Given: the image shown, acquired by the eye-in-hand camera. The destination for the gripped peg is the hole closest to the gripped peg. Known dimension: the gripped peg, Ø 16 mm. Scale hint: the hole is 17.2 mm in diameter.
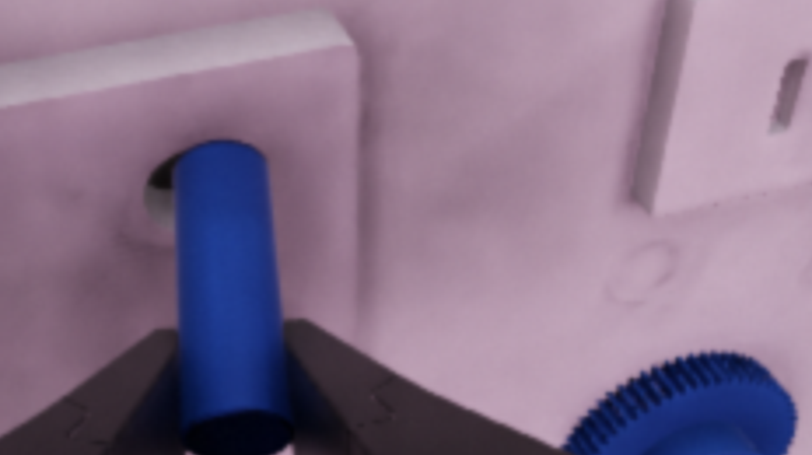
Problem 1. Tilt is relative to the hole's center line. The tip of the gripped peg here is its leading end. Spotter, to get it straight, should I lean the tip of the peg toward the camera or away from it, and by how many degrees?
Away from the camera, 11°
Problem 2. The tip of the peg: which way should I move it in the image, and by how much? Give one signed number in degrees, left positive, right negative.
15°
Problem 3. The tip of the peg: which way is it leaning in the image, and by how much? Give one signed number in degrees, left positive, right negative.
-15°
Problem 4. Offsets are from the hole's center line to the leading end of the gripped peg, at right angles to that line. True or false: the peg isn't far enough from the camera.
True
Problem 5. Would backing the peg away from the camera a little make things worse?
No
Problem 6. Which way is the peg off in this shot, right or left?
It's off to the right.
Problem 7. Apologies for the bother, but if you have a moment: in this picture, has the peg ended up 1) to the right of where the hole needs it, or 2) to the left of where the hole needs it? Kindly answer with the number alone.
1
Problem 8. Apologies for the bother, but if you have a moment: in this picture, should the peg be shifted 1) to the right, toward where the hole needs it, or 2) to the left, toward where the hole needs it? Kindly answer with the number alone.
2
